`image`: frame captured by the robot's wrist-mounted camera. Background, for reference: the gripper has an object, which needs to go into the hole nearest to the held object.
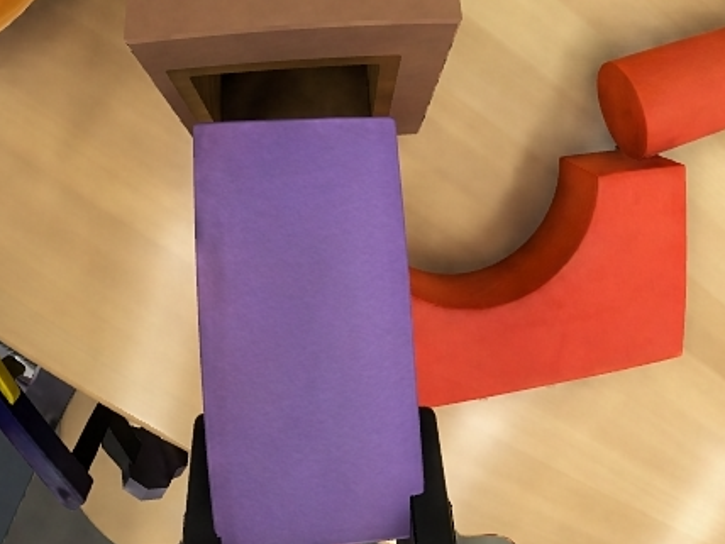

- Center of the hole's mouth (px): (290, 103)
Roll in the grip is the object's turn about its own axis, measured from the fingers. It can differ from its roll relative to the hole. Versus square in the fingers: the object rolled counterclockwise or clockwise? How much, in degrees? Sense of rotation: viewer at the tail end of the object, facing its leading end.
Clockwise, 6 degrees
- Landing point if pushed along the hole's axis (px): (288, 91)
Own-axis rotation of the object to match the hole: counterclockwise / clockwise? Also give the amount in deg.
Counterclockwise, 7 degrees
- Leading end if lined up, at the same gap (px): (292, 158)
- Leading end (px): (290, 148)
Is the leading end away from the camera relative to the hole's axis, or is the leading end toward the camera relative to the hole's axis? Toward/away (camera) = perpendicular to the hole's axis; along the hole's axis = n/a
Toward
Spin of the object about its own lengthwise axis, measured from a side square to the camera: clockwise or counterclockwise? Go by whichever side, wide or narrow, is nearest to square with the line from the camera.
Clockwise
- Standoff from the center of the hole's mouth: 12.6 mm
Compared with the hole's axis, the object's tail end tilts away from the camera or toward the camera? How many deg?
Toward, 1 degree
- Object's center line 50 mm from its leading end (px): (306, 397)
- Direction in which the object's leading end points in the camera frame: [-0.08, -0.99, 0.15]
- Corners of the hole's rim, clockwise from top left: (187, 76), (380, 63), (371, 125), (221, 135)
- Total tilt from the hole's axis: 1 degree
